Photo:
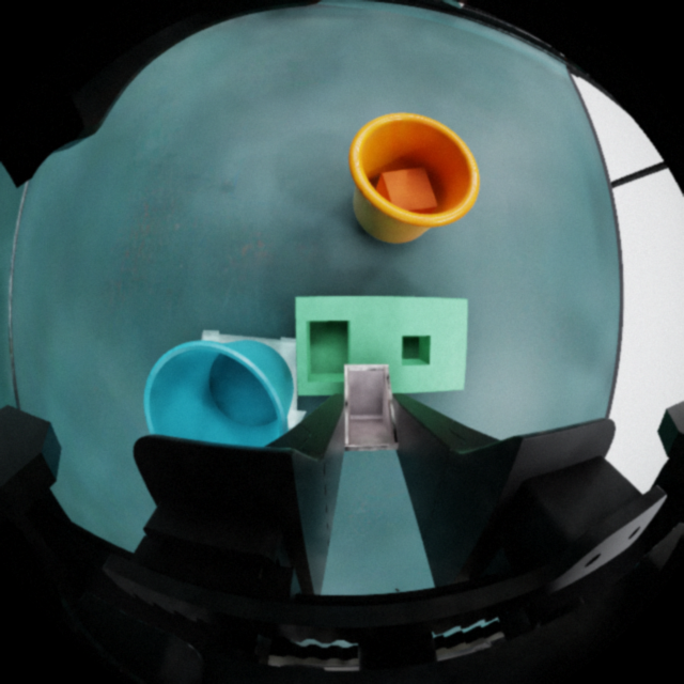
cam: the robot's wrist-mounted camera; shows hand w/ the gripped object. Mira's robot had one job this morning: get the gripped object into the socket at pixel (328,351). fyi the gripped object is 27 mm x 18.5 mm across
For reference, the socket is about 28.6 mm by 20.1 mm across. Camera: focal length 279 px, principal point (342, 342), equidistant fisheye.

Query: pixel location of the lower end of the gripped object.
(365, 394)
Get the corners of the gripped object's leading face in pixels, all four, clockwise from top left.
(344, 363), (387, 363), (386, 422), (344, 423)
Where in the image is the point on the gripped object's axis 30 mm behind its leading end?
(372, 414)
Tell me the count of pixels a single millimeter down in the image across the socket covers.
2.2
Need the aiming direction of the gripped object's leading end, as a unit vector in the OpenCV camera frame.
[0.01, -0.04, 1.00]
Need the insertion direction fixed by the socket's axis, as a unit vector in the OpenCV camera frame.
[-0.03, -0.11, 0.99]
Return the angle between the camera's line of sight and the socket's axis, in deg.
8°
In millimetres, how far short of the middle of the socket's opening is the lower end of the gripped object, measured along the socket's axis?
Unclear when looking along the axis: probably 0 to 14 mm. A side view would help.
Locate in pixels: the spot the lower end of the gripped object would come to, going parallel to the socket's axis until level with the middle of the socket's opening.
(362, 387)
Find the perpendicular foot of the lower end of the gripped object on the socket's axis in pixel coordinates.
(328, 355)
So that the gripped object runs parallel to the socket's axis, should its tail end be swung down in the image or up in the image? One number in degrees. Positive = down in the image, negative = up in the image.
4
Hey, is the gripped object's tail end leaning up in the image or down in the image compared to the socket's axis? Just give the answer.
up
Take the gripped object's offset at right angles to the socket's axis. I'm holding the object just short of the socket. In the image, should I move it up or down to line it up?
up
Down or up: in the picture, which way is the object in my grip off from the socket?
down
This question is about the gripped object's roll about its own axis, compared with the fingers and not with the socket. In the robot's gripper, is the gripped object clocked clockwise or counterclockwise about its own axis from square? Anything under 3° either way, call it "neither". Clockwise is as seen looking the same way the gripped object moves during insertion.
neither
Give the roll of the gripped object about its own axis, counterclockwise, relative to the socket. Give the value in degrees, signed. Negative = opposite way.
0
